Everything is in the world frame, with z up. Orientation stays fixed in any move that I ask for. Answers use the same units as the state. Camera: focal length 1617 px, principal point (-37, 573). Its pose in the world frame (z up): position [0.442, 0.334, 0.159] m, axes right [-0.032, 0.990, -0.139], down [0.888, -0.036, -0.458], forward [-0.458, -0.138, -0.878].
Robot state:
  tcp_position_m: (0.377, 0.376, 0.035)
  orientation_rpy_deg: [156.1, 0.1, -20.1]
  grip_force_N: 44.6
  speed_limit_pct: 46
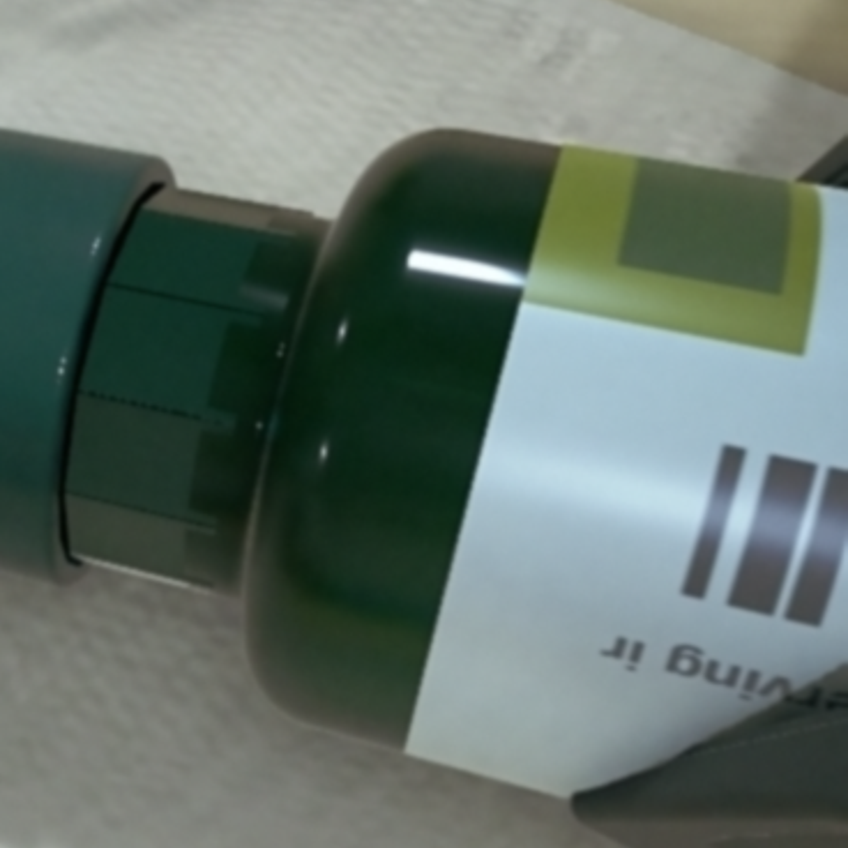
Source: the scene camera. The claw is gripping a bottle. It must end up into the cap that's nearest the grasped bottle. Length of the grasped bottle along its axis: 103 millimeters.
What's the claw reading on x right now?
0.377
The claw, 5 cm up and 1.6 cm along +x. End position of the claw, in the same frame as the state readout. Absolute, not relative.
(0.393, 0.376, 0.085)
